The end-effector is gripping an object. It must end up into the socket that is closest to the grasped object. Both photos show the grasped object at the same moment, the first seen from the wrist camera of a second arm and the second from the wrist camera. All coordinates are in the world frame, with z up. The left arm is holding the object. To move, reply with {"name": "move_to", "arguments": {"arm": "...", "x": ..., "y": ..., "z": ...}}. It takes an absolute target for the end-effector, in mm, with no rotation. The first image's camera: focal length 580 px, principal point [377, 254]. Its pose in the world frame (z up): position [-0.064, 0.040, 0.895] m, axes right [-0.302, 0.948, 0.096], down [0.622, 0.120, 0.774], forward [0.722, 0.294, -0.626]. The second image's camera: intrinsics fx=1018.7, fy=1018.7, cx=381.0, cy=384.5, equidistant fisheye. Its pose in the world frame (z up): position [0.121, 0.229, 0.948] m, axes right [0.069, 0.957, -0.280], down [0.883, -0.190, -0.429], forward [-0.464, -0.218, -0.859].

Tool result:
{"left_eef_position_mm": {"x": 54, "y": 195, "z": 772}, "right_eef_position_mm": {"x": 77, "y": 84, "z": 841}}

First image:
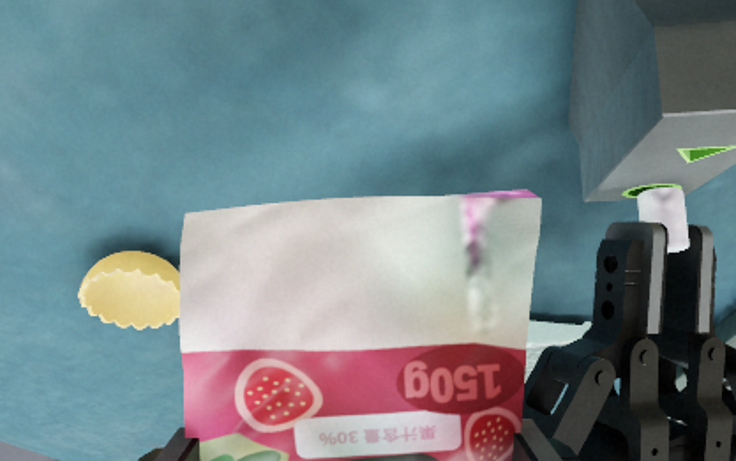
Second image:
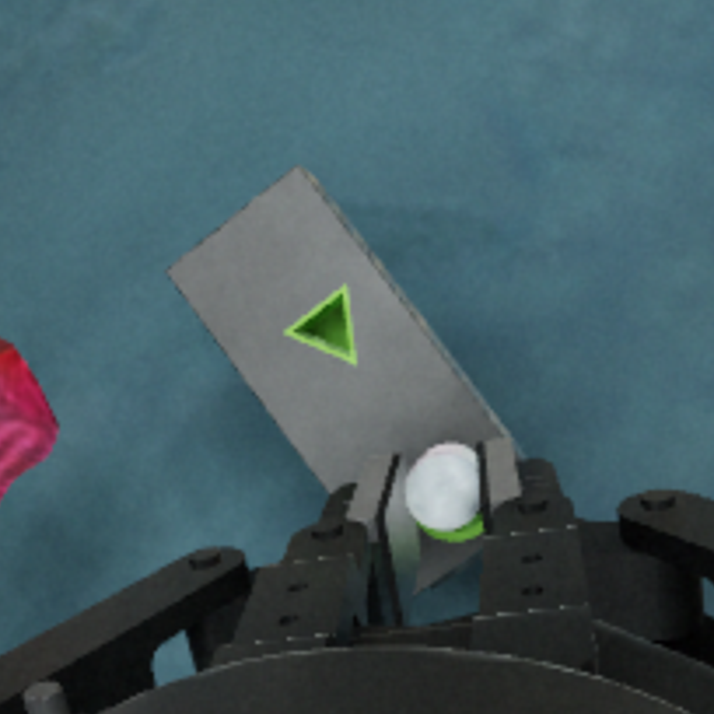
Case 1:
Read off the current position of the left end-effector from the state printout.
{"x": 54, "y": 195, "z": 772}

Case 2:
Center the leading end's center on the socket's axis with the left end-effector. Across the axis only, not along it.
{"name": "move_to", "arguments": {"arm": "left", "x": 57, "y": 195, "z": 770}}
